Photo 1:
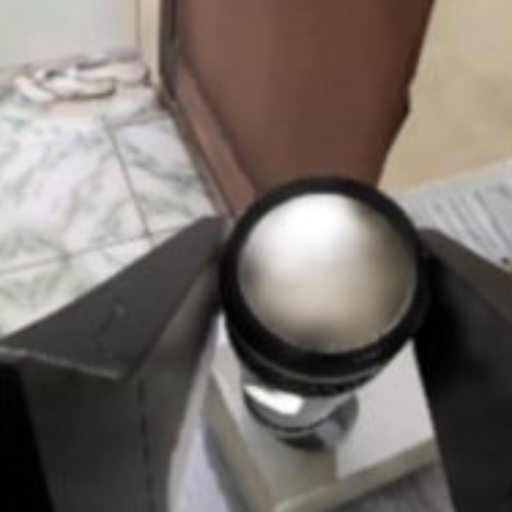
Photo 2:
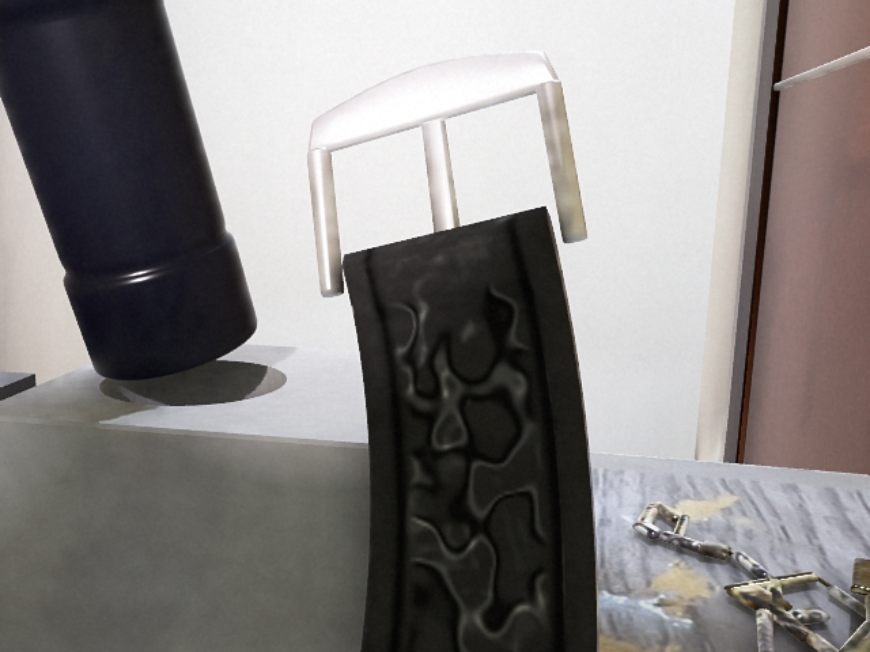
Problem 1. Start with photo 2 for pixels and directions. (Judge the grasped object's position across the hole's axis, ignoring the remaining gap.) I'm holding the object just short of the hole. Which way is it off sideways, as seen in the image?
Left.
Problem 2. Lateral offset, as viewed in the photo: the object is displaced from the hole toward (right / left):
Left
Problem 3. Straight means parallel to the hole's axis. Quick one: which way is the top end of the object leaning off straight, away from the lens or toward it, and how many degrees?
Toward the lens, 7°
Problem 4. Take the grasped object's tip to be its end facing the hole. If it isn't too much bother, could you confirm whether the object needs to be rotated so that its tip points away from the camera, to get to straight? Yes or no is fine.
No
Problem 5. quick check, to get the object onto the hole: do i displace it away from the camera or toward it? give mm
toward the camera, 6.3 mm
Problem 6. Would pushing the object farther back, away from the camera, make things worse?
Yes
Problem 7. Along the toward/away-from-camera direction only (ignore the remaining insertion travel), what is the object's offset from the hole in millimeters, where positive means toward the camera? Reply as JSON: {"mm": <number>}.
{"mm": -6.3}
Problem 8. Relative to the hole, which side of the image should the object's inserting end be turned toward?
Left
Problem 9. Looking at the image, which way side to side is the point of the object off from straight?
Right
